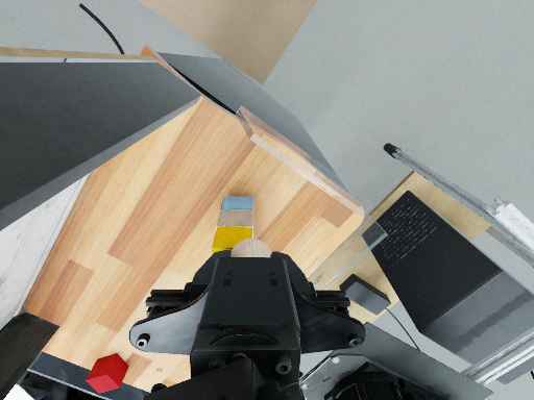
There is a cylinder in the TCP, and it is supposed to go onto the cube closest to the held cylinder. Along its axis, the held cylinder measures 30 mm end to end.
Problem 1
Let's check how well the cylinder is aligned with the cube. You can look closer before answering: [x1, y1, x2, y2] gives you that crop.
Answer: [180, 180, 330, 330]
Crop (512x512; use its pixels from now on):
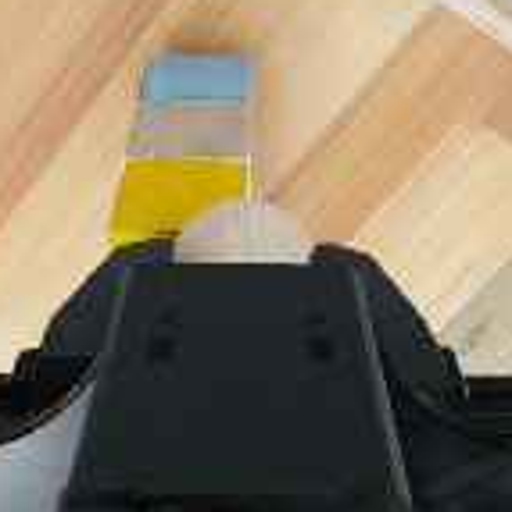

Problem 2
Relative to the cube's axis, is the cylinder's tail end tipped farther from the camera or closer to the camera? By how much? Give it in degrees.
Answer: Closer, 11°

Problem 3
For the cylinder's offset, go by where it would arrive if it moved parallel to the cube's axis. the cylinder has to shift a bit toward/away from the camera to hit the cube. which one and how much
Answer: away, 11.9 mm

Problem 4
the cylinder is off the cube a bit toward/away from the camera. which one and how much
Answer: toward, 11.9 mm
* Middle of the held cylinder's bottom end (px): [243, 263]
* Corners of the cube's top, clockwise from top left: [106, 229], [244, 233], [240, 339], [110, 336]
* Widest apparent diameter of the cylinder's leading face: 142 px
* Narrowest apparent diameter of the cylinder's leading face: 129 px
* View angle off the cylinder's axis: 26°
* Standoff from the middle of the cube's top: 0.0064 m
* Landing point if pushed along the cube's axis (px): [243, 245]
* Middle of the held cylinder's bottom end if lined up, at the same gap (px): [173, 305]
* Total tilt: 11°
